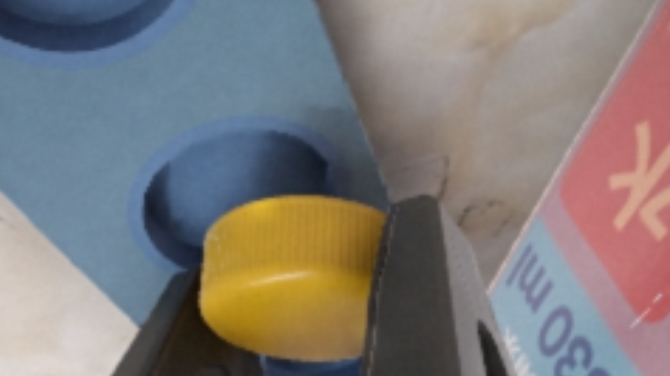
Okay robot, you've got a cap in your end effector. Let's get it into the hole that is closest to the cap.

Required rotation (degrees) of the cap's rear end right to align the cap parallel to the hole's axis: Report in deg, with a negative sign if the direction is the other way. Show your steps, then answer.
Leading end at (309, 254)
10 mm back along its center line: (305, 318)
If it were straight, that would be at (325, 307)
The difference has a component of 21.4 px left
At about 7.46 px/mm, that's 21.4 / 7.46 = 2.9 mm
Its rear end leans asin(2.9 / 10) = 17° that way, so its leading end points right
Answer: 17
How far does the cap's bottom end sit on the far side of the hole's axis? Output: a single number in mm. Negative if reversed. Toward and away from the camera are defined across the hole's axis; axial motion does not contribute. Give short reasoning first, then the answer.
Leading end at (309, 254), hole at (241, 210)
Gap along the axis ≈ 15.8 mm
Pushed straight in, it lands at (287, 182)
Its miss has a component of 15.1 px closer to the camera
Scale that way ≈ 4.66 px/mm
Offset = 15.1 / 4.66 = 3.2 mm
Answer: -3.2
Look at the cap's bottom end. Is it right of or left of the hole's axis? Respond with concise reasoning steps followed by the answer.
Leading end at (309, 254), hole at (241, 210)
Gap along the axis ≈ 15.8 mm
Pushed straight in, it lands at (287, 182)
Its miss has a component of 51.6 px right
Scale that way ≈ 6.29 px/mm
Offset = 51.6 / 6.29 = 8.2 mm
Answer: right
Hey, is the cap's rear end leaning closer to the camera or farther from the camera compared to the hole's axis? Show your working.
If it were straight, the cap would be seen about 48° from end-on
It's seen about 61° from end-on
Its rear end leans 61 - 48 = 13° farther from the camera, so its leading end points closer to the camera
Answer: farther
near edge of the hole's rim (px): (217, 133)
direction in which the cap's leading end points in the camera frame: [0.08, -0.89, 0.44]
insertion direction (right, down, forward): [-0.17, -0.75, 0.64]
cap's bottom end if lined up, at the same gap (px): (257, 283)
